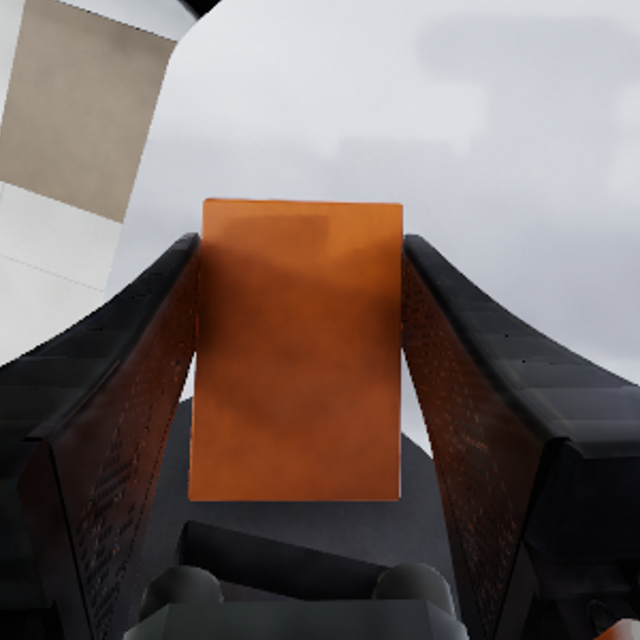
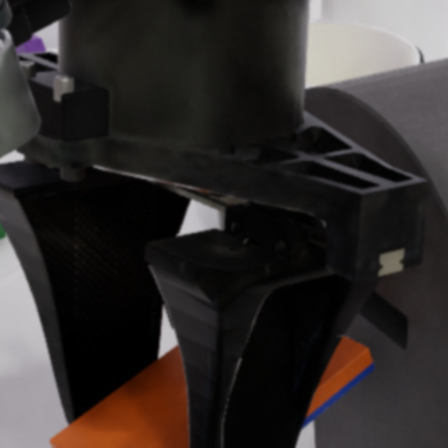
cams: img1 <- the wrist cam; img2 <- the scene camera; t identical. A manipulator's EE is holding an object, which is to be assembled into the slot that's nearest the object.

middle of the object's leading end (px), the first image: (295, 490)
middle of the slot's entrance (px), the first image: (286, 568)
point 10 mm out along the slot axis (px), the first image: (293, 534)
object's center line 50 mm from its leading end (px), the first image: (301, 279)
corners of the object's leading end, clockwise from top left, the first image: (195, 479), (394, 479), (401, 502), (187, 503)
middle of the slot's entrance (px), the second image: (352, 290)
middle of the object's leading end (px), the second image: (311, 327)
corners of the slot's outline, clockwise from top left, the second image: (301, 234), (408, 317), (406, 351), (301, 266)
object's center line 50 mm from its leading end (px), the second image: (169, 439)
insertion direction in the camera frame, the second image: [0.81, -0.23, 0.55]
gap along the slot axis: 13.8 mm
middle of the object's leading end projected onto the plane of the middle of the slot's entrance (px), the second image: (353, 313)
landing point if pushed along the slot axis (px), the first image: (285, 535)
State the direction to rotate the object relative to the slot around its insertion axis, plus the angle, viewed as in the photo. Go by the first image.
clockwise, 5°
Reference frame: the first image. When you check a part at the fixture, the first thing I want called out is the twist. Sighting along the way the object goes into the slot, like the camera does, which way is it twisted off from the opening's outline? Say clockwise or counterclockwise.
counterclockwise
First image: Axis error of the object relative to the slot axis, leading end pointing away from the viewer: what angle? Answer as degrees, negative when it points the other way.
-15
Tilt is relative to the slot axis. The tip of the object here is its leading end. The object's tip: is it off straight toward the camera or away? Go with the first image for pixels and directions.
Toward, by 15°.
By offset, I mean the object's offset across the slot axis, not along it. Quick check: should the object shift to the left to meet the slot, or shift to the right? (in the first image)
It should shift to the right.
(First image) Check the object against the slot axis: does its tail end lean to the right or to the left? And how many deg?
left, 11°
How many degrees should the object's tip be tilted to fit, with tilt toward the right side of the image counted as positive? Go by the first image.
-11°
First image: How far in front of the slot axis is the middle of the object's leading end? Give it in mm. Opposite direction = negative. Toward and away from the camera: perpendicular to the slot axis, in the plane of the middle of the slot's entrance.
-6.7
